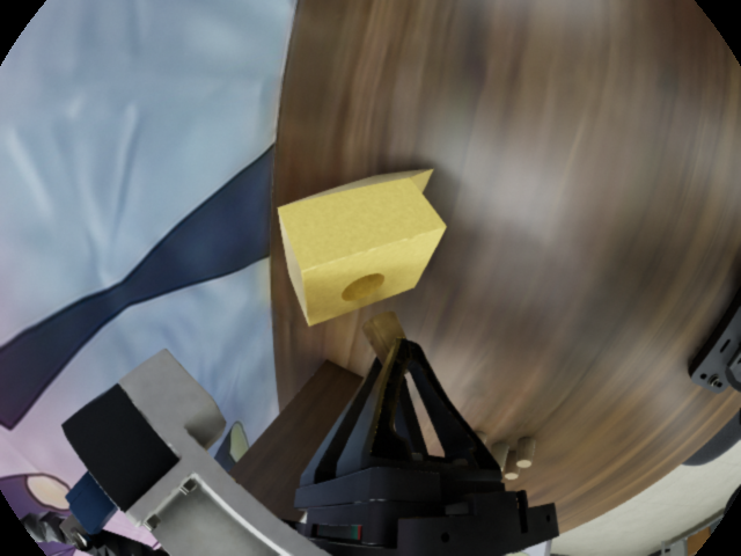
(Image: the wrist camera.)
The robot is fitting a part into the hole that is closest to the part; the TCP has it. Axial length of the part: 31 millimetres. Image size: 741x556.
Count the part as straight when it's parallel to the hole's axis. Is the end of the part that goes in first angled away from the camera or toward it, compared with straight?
away

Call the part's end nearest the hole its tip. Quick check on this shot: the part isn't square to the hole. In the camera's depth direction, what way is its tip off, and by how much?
Away from the camera, 5°

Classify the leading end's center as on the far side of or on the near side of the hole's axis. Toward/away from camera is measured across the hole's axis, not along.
far side

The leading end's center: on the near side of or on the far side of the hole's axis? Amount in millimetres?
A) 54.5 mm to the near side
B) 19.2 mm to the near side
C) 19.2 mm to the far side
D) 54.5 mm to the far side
C
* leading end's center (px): (378, 321)
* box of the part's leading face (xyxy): [361, 310, 395, 332]
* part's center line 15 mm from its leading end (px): (390, 345)
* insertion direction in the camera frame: [-0.42, -0.81, 0.41]
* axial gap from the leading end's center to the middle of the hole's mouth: 13.5 mm
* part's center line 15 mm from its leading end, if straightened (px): (391, 346)
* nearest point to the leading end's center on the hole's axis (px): (375, 311)
